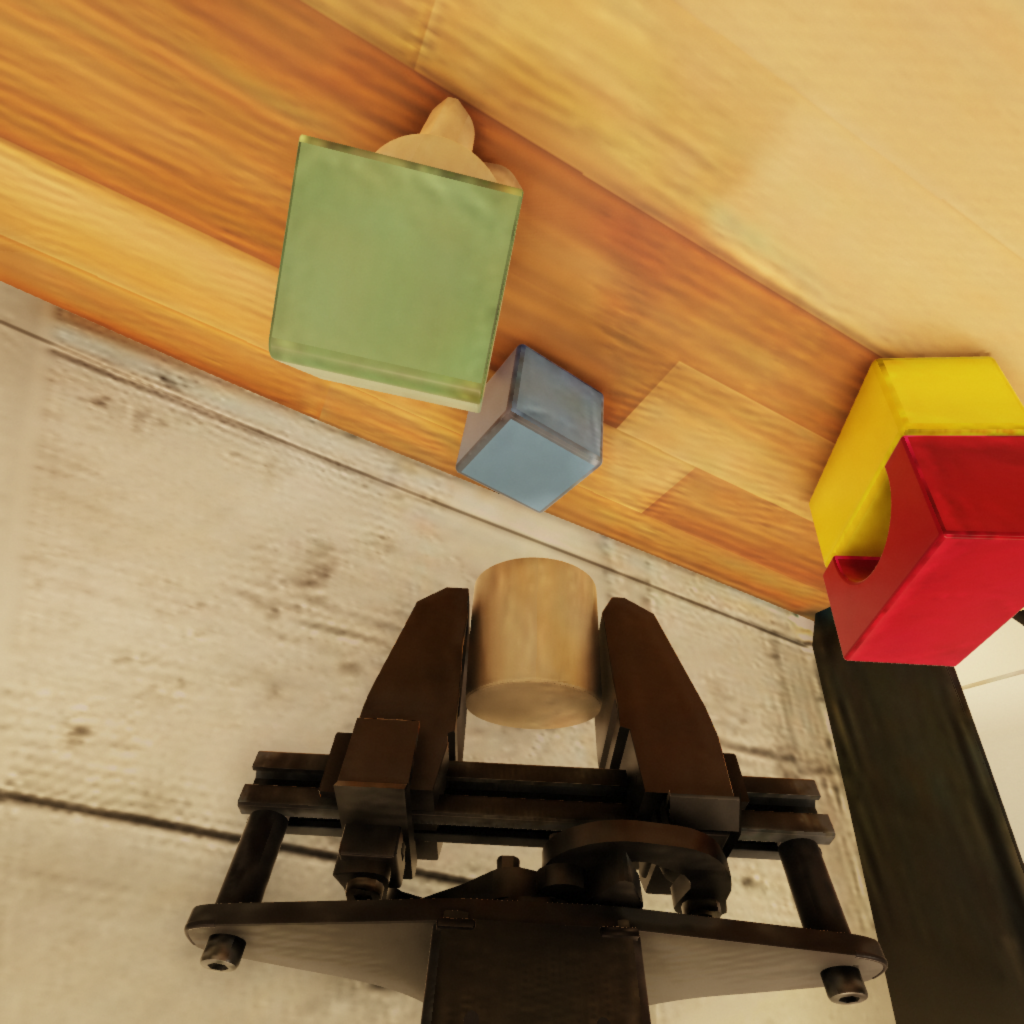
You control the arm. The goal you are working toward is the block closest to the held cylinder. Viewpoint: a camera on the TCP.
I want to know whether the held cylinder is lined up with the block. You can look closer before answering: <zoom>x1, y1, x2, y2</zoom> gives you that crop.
<zoom>360, 350, 790, 780</zoom>
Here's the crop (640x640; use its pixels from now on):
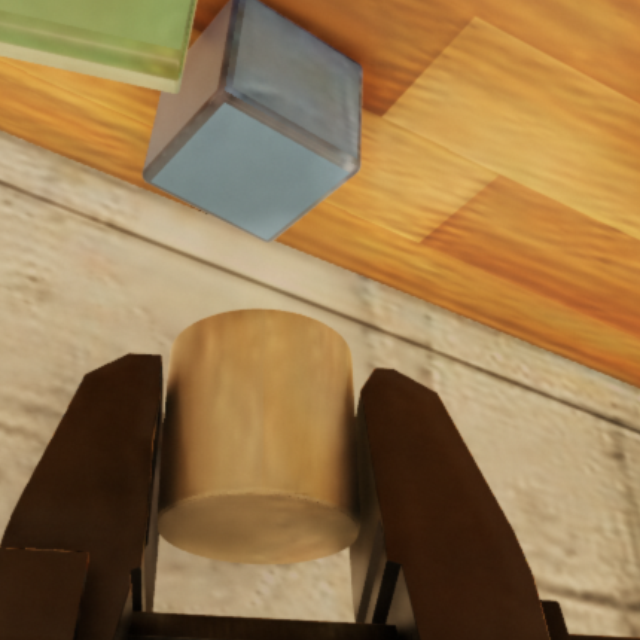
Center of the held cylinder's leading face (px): [260, 356]
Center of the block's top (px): [247, 176]
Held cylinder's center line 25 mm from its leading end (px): [257, 507]
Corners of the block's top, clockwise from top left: [220, 90], [363, 170], [270, 247], [138, 183]
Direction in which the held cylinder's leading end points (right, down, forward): [0.04, -0.79, 0.61]
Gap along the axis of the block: 34 mm
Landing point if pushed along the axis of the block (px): [276, 198]

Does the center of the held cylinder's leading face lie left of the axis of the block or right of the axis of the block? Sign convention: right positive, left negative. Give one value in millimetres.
6

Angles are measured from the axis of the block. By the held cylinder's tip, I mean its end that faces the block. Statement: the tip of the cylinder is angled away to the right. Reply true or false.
false

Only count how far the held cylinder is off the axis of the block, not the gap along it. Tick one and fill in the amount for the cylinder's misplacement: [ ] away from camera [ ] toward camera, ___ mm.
Away from camera, 5 mm
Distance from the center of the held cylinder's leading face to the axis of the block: 8 mm
